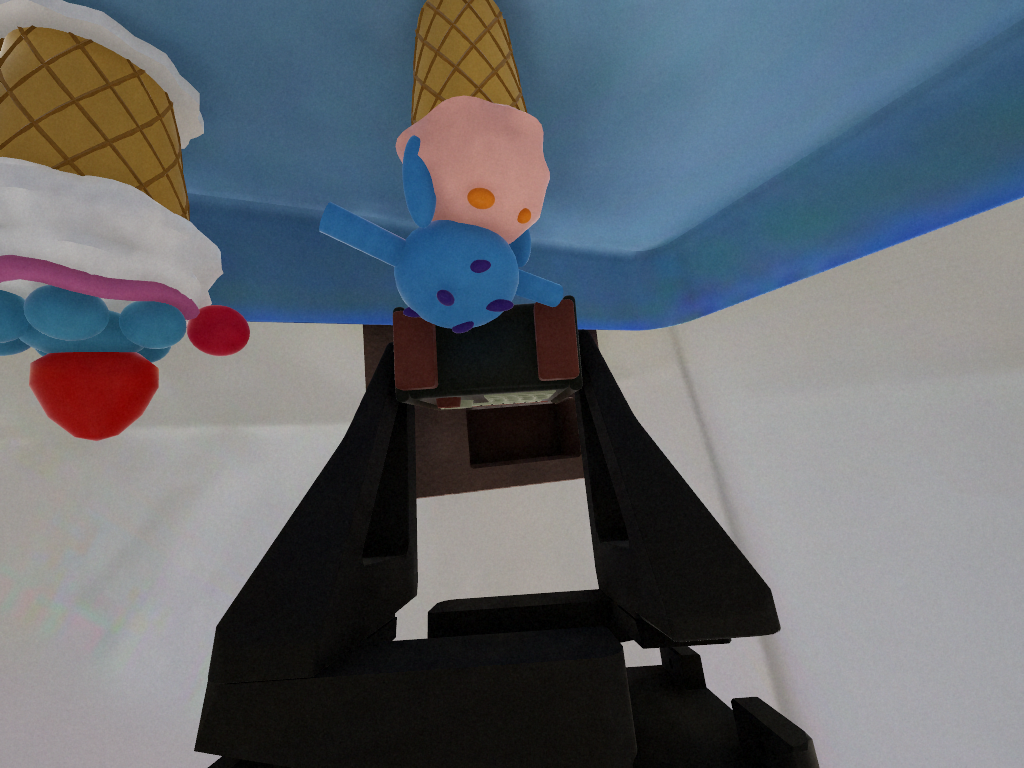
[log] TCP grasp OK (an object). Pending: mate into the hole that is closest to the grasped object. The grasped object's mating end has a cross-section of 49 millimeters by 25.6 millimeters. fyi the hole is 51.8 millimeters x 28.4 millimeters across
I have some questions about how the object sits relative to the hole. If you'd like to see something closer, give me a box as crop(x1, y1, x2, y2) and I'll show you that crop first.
crop(340, 260, 630, 550)
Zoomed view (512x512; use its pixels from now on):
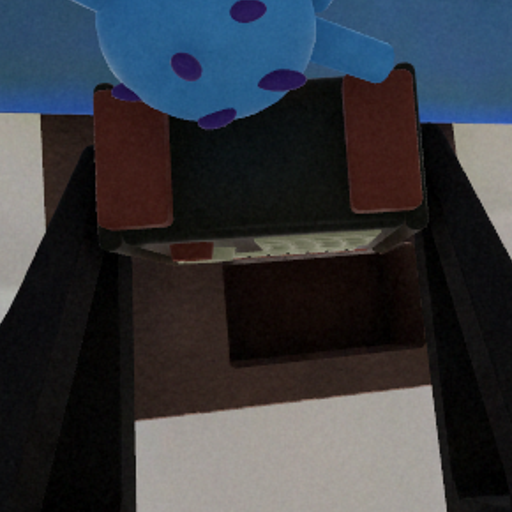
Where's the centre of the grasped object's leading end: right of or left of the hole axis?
left
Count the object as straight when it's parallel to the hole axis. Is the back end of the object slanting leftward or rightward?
It slants leftward.
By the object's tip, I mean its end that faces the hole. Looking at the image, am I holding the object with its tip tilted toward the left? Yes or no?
No
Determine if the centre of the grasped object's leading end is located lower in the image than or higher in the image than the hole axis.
higher
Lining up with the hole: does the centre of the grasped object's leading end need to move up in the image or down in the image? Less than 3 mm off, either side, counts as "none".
down
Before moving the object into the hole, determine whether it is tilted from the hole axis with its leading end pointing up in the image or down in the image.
up
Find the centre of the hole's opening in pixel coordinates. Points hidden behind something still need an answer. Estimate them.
(325, 302)
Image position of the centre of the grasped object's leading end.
(276, 205)
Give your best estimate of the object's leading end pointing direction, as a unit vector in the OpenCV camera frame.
[0.01, 0.11, 0.99]
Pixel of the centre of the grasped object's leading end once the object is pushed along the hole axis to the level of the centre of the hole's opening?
(266, 218)
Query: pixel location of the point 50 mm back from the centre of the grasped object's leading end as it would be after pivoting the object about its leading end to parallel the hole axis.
(318, 154)
